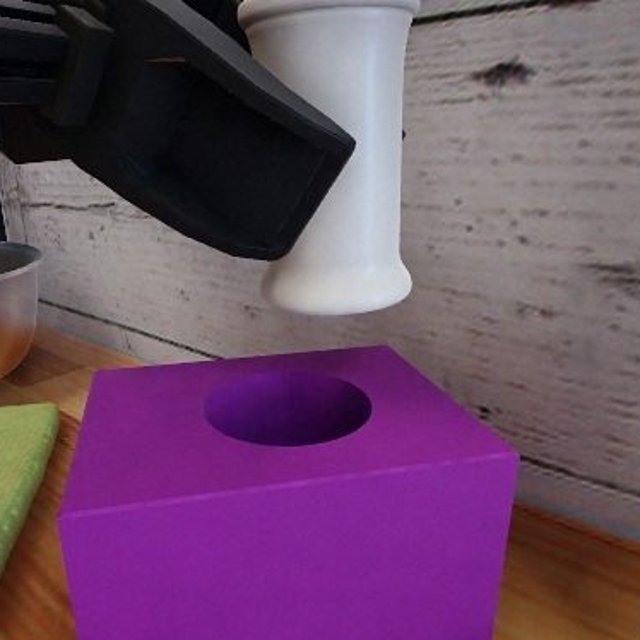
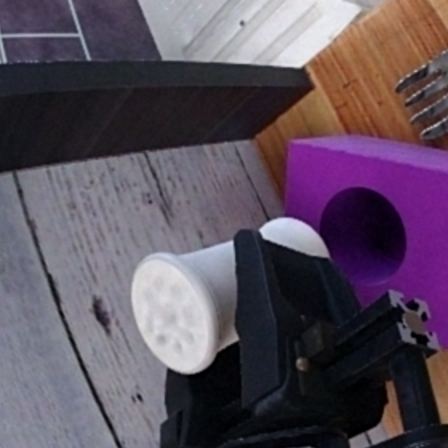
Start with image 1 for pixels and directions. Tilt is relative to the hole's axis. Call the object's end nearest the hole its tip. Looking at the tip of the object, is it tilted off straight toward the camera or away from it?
Away
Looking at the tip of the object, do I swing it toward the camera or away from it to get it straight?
Toward
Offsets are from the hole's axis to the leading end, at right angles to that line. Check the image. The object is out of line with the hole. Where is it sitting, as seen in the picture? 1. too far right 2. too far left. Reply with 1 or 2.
1
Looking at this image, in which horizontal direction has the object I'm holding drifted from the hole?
To the right.
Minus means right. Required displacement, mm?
9.1 mm
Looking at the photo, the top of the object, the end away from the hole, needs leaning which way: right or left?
right
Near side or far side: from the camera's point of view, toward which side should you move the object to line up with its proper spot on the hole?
Near side
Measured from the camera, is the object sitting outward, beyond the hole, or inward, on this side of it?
Outward
